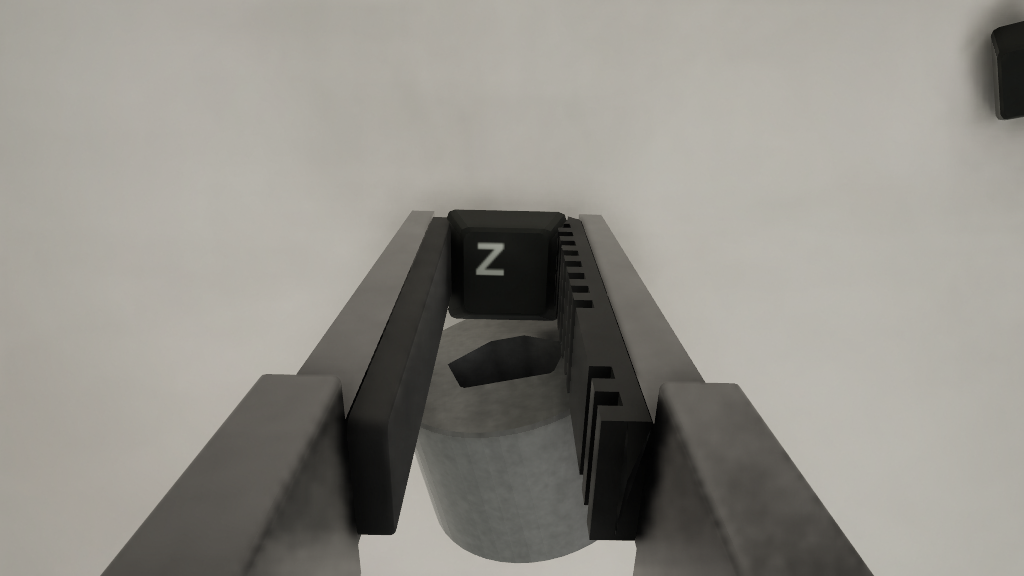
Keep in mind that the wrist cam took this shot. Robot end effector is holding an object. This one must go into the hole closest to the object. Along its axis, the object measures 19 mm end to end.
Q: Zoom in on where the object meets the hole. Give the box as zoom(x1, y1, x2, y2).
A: zoom(370, 180, 620, 430)
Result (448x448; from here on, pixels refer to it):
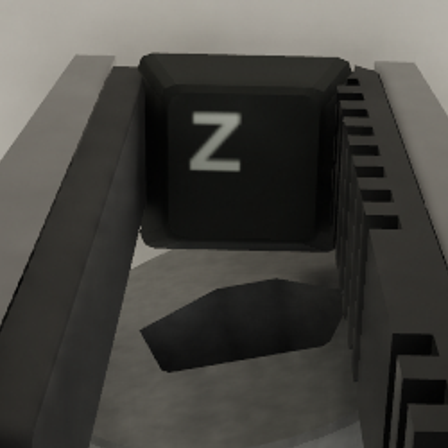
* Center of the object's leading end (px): (241, 256)
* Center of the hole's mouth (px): (245, 319)
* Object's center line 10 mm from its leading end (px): (243, 153)
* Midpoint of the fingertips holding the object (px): (243, 128)
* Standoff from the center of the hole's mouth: 2.8 mm
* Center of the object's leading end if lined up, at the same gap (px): (239, 291)
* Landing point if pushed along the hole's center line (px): (247, 282)
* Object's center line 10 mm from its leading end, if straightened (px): (217, 157)
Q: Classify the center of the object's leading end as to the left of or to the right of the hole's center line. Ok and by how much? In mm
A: 0.9 mm right
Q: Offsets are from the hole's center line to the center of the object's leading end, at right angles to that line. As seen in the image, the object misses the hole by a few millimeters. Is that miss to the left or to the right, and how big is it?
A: To the right, 0.9 mm
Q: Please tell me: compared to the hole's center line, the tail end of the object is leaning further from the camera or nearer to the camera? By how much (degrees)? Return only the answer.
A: 1° further
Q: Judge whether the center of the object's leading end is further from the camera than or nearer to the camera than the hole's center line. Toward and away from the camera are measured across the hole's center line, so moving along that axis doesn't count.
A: Further
